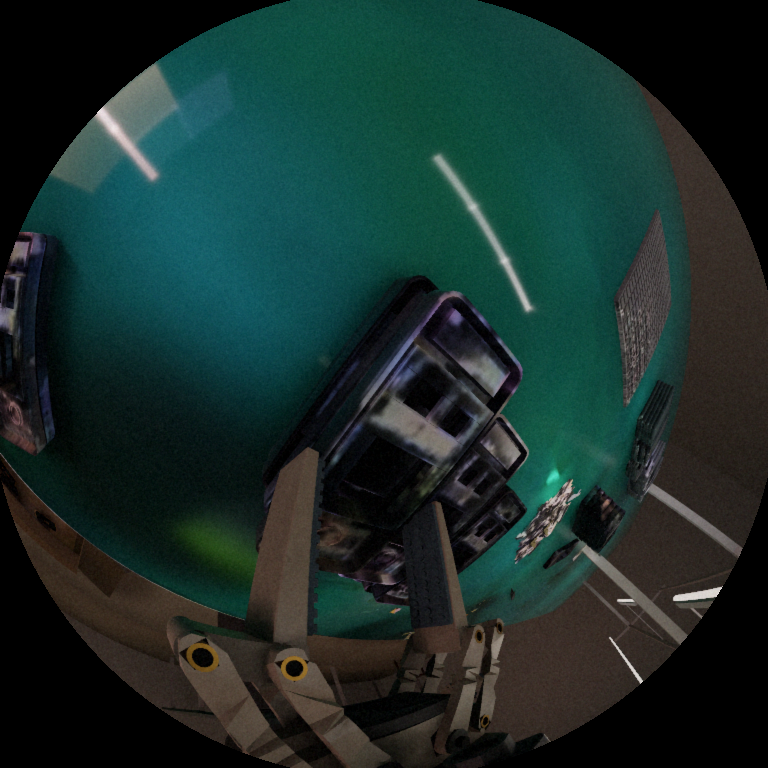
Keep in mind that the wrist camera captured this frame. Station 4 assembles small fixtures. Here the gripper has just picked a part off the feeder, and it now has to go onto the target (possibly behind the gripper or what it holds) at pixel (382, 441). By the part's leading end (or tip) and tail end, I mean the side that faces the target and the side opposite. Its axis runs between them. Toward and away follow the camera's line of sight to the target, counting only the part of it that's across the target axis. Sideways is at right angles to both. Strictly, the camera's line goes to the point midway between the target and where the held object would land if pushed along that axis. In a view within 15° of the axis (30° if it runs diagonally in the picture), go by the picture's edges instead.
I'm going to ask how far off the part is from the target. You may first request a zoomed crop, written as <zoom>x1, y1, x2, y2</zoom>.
<zoom>180, 130, 630, 580</zoom>
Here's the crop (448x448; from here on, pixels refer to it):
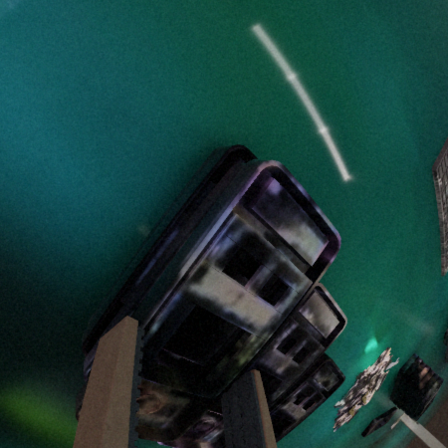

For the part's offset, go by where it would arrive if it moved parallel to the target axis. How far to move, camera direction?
3.7 mm away from the camera.

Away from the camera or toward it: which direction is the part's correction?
Away from the camera.

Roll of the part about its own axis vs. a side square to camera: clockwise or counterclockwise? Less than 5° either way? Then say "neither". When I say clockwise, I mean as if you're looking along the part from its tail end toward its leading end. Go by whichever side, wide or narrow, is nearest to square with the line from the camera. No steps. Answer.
counterclockwise

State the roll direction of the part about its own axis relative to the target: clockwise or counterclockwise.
counterclockwise
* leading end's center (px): (200, 324)
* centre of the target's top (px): (201, 310)
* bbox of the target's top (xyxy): [77, 155, 318, 411]
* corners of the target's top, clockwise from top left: (251, 155), (318, 233), (167, 411), (77, 381)
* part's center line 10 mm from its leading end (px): (209, 338)
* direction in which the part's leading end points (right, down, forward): [-0.34, -0.33, 0.88]
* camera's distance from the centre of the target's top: 12.4 cm
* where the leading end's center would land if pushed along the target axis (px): (191, 309)
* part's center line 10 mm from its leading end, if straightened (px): (209, 338)
